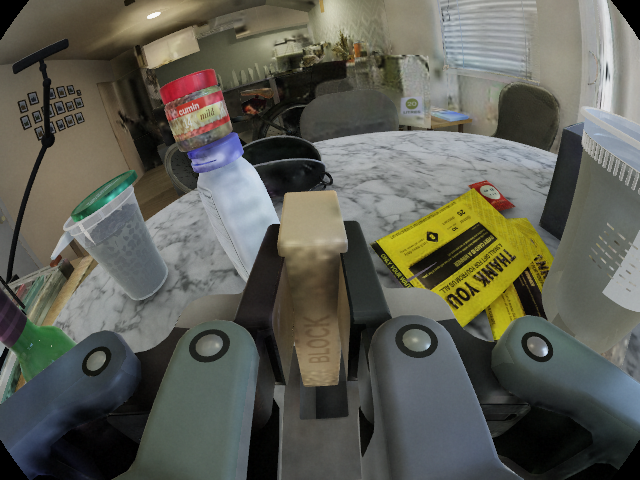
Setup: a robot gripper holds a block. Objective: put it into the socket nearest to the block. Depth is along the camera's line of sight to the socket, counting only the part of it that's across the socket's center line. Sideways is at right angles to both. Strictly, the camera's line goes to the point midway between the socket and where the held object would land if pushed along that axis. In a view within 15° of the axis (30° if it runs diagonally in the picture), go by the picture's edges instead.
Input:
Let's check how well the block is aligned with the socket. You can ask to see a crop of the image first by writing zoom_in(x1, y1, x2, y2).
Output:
zoom_in(170, 130, 520, 480)
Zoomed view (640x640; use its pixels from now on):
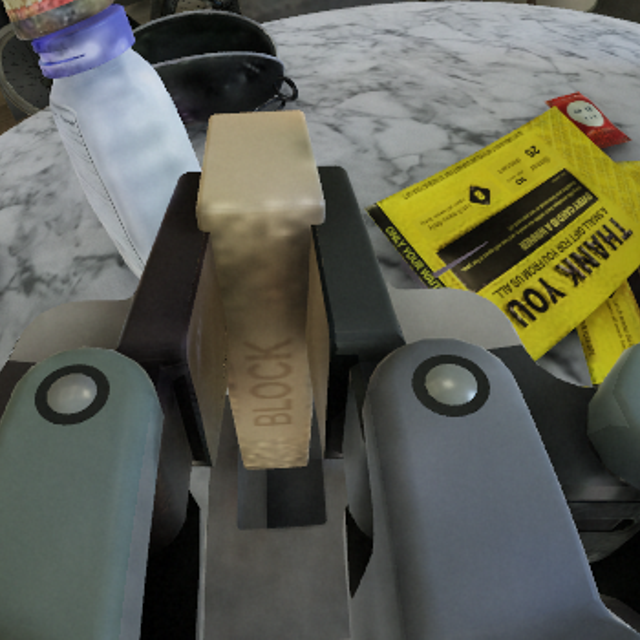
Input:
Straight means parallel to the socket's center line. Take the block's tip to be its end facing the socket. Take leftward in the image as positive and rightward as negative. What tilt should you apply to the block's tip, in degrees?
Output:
-8.8°
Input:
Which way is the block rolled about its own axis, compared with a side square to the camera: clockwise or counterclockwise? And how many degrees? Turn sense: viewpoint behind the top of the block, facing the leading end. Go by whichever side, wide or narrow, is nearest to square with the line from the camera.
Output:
clockwise, 0.3°
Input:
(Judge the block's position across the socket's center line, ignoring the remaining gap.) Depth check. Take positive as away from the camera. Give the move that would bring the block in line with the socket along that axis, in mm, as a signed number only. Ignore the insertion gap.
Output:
-10.1
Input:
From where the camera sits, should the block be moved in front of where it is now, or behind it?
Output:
in front
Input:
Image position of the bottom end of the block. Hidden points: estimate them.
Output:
[273, 423]
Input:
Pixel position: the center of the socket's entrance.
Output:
[279, 468]
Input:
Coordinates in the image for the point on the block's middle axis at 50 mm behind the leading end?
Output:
[265, 285]
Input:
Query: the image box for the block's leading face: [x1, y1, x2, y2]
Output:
[243, 380, 308, 470]
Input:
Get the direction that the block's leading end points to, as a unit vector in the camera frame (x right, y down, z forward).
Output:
[0.03, 0.81, 0.59]
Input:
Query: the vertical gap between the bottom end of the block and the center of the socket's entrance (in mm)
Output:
3.5 mm
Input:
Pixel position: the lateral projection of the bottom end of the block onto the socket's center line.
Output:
[277, 463]
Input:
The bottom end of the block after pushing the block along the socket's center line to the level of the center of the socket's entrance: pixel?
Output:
[276, 429]
